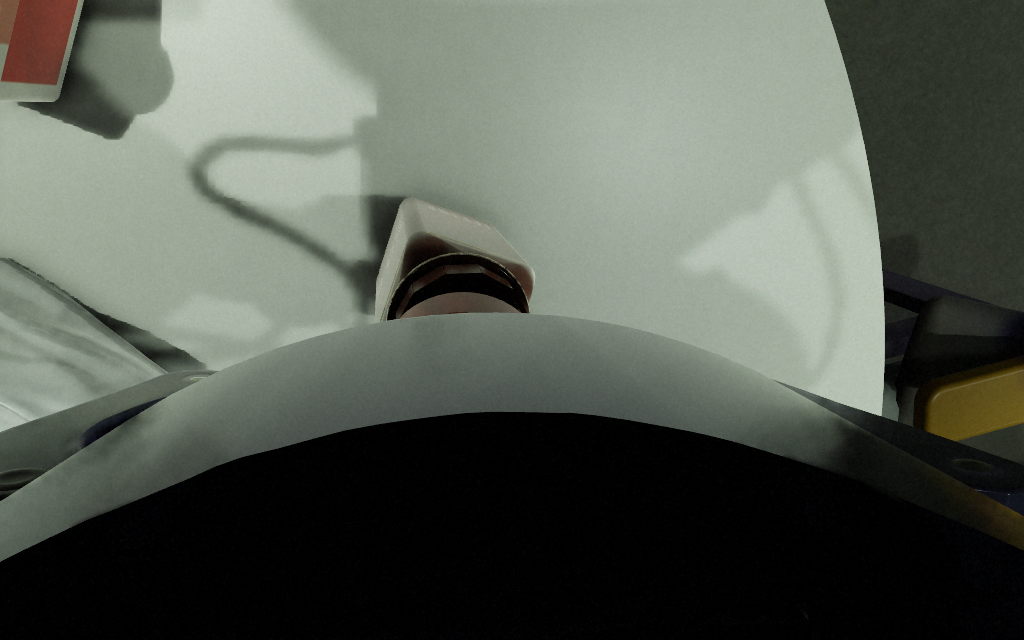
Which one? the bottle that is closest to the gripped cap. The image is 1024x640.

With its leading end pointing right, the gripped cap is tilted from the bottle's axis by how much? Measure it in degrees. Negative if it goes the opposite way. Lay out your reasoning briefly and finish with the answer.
Leading end at (463, 370)
10 mm back along its center line: (463, 388)
If it were straight, that would be at (467, 386)
The difference has a component of 5.0 px left
At about 4.06 px/mm, that's 5.0 / 4.06 = 1.2 mm
Its tail end leans asin(1.2 / 10) = 7° that way, so its leading end points right
Answer: 7
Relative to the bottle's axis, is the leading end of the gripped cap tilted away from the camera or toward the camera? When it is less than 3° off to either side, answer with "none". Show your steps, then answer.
Leading end at (463, 370)
10 mm back along its center line: (463, 388)
If it were straight, that would be at (467, 386)
The difference has a component of 0.9 px away from the camera
At about 3.67 px/mm, that's 0.9 / 3.67 = 0.2 mm
Its tail end leans asin(0.2 / 10) = 1° that way, so its leading end points toward the camera
Answer: none
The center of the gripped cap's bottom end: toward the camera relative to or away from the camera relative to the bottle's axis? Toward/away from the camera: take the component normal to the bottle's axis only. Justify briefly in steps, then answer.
Leading end at (463, 370), bottle at (464, 338)
Gap along the axis ≈ 10.3 mm
Pushed straight on, it lands at (458, 356)
Its miss has a component of 15.0 px away from the camera
Scale that way ≈ 3.37 px/mm
Offset = 15.0 / 3.37 = 4.5 mm
Answer: away
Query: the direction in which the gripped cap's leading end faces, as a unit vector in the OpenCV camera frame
[-0.07, -0.37, 0.93]
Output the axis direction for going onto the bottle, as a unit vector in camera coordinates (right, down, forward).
[-0.19, -0.31, 0.93]
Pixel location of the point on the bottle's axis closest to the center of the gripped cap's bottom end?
(469, 352)
